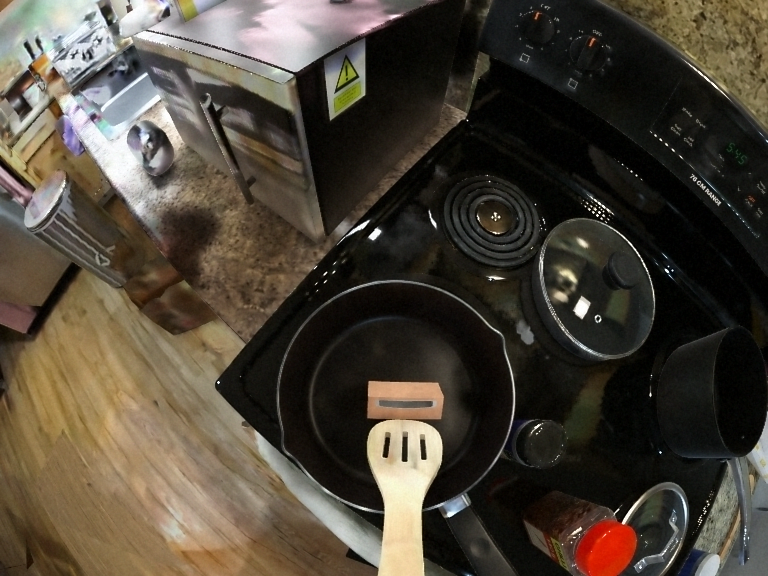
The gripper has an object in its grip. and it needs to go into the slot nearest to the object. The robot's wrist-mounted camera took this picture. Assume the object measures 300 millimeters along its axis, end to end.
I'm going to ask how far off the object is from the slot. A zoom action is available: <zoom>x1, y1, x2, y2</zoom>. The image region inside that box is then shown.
<zoom>270, 336, 510, 576</zoom>
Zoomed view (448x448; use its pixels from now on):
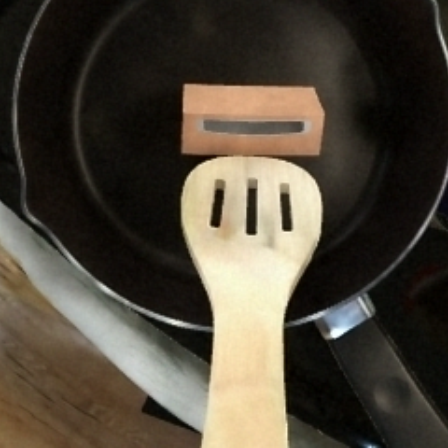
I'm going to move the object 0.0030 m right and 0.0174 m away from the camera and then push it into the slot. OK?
Not yet. That move goes the wrong way. Tilt the object's back end 4° right and 6° away from the camera, pivoting on its leading end. Move the object 0.0030 m right and 0.0174 m towards the camera. Then slide it straight in.
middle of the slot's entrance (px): [254, 128]
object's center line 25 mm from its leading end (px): [252, 185]
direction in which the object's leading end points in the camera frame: [0.07, -0.06, 1.00]
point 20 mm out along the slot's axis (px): [258, 149]
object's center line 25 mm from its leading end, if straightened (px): [257, 189]
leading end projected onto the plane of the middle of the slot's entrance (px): [253, 159]
